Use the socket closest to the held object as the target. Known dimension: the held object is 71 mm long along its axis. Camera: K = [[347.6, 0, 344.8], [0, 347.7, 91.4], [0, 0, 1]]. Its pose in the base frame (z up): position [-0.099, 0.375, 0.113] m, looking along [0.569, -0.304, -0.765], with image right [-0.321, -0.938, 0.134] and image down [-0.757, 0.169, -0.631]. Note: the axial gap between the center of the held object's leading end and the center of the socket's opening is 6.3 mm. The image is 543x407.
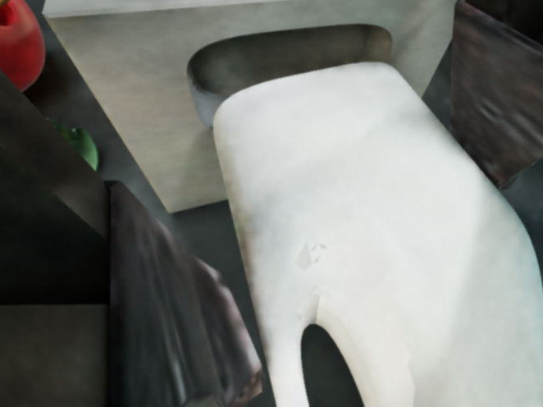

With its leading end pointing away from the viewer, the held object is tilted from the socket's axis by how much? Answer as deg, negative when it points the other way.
7

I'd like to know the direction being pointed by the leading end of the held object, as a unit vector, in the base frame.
[0.99, 0.08, -0.14]

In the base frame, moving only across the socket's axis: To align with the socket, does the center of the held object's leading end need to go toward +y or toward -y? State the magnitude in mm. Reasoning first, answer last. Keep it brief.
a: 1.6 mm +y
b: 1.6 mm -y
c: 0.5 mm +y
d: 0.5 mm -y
Move to the right ≈ -0.4 mm, along [0.00, -0.97, 0.23]
Move away from the viewer ≈ -5.3 mm, along [0.00, -0.23, -0.97]
y: -0.4 × -0.97 + -5.3 × -0.23 = 1.6 mm
=> a

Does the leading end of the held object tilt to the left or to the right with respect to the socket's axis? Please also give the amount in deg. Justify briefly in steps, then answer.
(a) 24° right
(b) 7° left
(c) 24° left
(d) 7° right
Leading end at (310, 117)
50 mm back along its center line: (442, 376)
If it were straight, that would be at (402, 395)
The difference has a component of 41.8 px to the right
At about 7.27 px/mm, that's 41.8 / 7.27 = 5.7 mm
Its back end leans asin(5.7 / 50) = 7° that way, so its leading end points to the left
=> b

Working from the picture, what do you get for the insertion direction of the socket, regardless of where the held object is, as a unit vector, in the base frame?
[1.00, 0.00, 0.00]

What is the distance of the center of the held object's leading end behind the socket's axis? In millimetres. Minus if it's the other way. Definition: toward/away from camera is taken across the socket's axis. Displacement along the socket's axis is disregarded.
5.3

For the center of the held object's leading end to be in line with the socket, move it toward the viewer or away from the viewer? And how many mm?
5.3 mm toward

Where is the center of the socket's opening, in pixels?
(297, 82)

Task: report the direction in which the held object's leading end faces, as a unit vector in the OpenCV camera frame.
[-0.41, -0.64, 0.64]

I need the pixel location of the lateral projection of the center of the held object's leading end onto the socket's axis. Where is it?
(304, 104)

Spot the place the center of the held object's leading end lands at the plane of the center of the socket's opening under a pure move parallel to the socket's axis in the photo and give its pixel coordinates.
(303, 95)
